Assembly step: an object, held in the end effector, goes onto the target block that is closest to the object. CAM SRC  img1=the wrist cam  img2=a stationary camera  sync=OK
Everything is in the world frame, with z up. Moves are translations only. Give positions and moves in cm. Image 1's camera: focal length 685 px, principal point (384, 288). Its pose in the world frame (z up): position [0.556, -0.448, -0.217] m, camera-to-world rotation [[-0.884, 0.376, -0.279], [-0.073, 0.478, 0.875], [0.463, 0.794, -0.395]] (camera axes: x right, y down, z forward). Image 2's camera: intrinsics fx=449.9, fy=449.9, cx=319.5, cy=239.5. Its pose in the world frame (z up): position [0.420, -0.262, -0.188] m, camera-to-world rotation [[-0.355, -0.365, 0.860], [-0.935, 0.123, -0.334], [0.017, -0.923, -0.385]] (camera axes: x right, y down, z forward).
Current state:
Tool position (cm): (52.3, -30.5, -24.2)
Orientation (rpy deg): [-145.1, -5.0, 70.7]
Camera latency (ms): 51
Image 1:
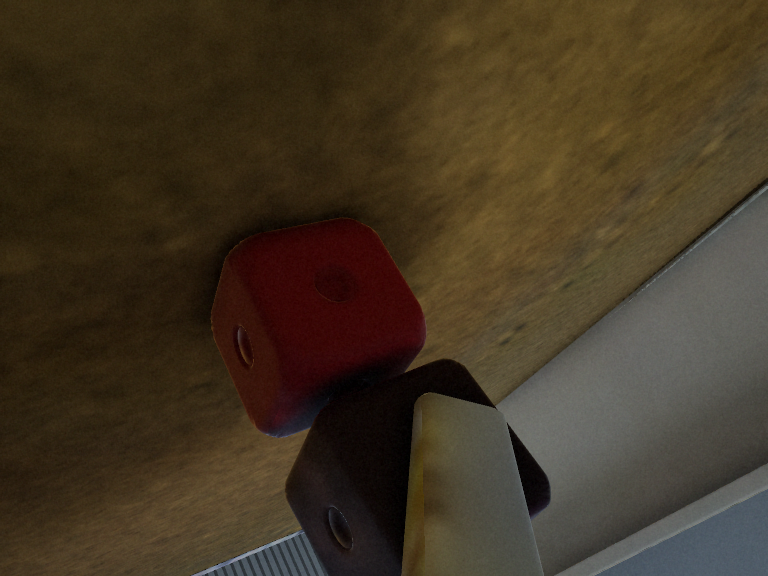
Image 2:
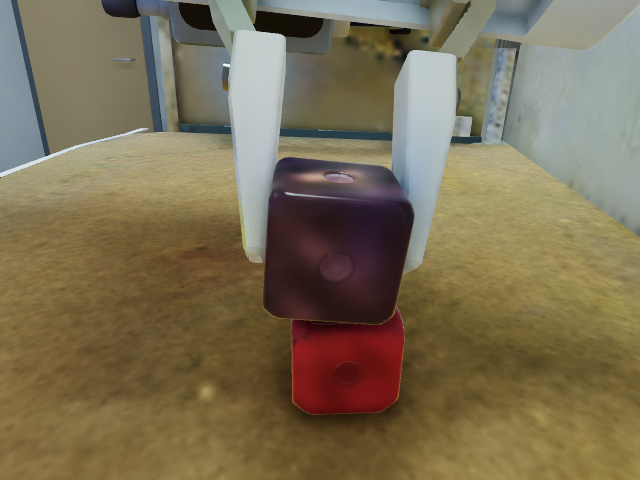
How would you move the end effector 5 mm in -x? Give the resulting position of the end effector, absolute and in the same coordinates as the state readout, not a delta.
(51.8, -30.5, -24.2)
